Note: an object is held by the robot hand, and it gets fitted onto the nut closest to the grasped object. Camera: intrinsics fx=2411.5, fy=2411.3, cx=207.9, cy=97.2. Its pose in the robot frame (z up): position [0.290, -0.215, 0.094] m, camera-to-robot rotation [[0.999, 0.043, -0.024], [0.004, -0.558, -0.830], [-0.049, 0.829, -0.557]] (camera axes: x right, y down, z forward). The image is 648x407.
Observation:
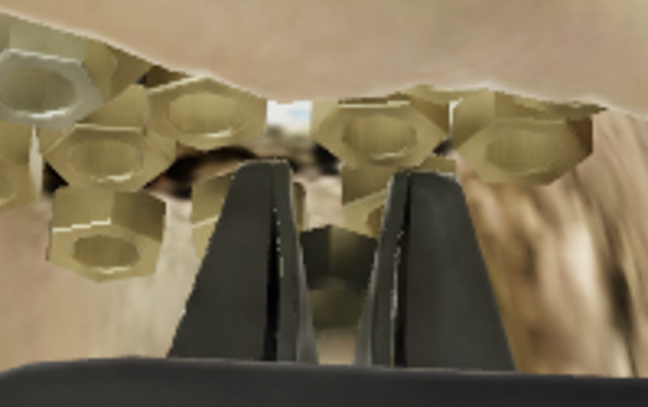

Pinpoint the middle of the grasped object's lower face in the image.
[330, 257]

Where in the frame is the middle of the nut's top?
[205, 116]

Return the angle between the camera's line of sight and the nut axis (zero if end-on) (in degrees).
56.6 degrees

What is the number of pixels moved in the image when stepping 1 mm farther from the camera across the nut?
8.5

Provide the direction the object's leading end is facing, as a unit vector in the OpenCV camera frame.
[0.05, -0.83, 0.55]

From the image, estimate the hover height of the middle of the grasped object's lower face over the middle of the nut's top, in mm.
9 mm

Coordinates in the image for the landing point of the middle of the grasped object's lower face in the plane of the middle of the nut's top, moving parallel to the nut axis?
[333, 143]

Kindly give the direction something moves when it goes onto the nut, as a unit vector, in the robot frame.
[0.00, 0.00, -1.00]

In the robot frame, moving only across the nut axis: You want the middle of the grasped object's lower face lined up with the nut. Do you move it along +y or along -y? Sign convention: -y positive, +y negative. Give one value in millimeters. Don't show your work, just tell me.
-3

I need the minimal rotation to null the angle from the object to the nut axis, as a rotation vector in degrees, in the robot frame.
[0, 0, 0]

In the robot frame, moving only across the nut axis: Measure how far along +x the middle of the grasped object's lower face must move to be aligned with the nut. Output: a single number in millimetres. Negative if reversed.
-8

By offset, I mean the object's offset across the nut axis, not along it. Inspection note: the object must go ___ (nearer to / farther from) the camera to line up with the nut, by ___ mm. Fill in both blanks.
Nearer to, 3 mm

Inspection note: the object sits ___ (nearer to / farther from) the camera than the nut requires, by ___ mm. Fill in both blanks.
Farther from, 3 mm
